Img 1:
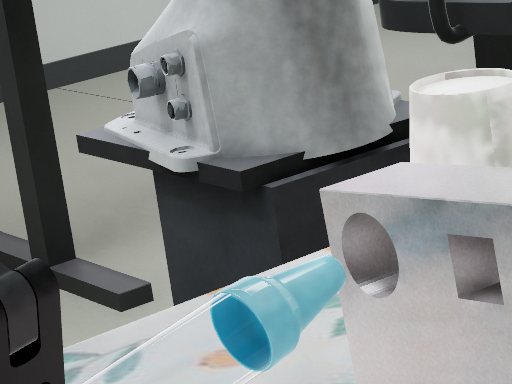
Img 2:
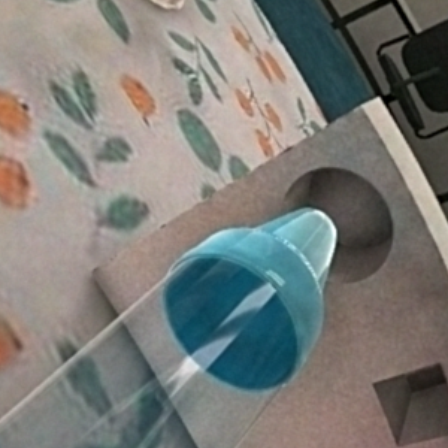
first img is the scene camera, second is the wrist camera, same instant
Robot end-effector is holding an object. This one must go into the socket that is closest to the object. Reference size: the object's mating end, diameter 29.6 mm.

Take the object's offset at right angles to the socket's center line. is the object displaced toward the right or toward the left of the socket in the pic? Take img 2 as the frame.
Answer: toward the left

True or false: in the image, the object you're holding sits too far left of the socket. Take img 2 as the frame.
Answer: True

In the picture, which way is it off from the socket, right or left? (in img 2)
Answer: left

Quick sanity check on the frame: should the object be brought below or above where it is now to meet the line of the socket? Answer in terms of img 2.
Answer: Below

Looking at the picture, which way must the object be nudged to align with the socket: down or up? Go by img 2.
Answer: Down

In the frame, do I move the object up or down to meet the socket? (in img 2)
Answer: down

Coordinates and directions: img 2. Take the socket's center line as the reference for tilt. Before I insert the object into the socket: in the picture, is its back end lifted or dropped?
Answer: Dropped

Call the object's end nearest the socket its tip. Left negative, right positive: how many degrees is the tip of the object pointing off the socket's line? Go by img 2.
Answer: 4°

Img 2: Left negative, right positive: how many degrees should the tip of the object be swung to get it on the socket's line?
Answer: -4°

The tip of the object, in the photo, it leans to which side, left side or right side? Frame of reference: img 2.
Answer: right
